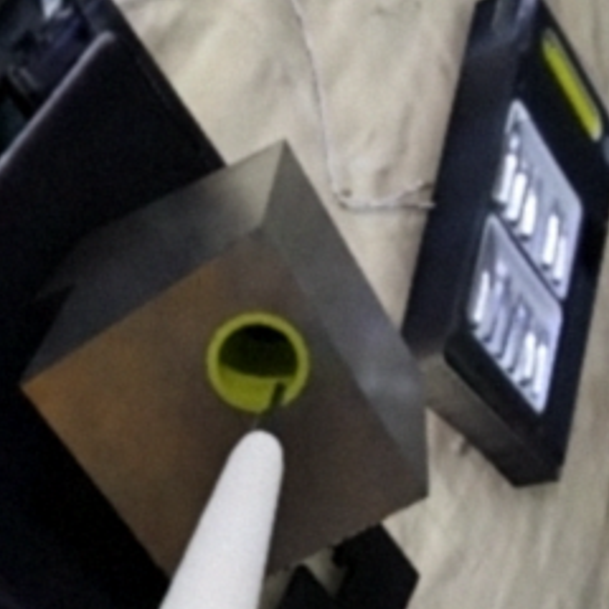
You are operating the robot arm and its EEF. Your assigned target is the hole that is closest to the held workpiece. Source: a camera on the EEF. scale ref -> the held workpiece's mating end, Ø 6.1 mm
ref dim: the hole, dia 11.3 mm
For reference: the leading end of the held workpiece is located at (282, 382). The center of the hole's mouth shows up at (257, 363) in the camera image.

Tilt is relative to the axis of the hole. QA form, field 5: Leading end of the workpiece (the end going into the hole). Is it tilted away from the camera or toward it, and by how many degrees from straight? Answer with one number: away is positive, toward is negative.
-3°
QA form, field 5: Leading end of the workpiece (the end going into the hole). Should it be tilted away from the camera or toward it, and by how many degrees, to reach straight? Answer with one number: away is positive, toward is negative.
3°
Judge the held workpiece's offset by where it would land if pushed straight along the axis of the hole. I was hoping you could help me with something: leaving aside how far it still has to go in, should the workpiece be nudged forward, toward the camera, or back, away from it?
forward
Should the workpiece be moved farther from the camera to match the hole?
No
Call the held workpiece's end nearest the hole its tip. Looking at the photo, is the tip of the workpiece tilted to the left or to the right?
To the right.
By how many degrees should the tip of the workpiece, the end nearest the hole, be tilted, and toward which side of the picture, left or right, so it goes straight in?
3° to the left
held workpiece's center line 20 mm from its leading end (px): (259, 454)
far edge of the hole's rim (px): (250, 402)
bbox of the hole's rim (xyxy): [217, 323, 298, 402]
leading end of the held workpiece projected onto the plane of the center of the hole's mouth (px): (283, 374)
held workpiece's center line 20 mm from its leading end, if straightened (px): (270, 449)
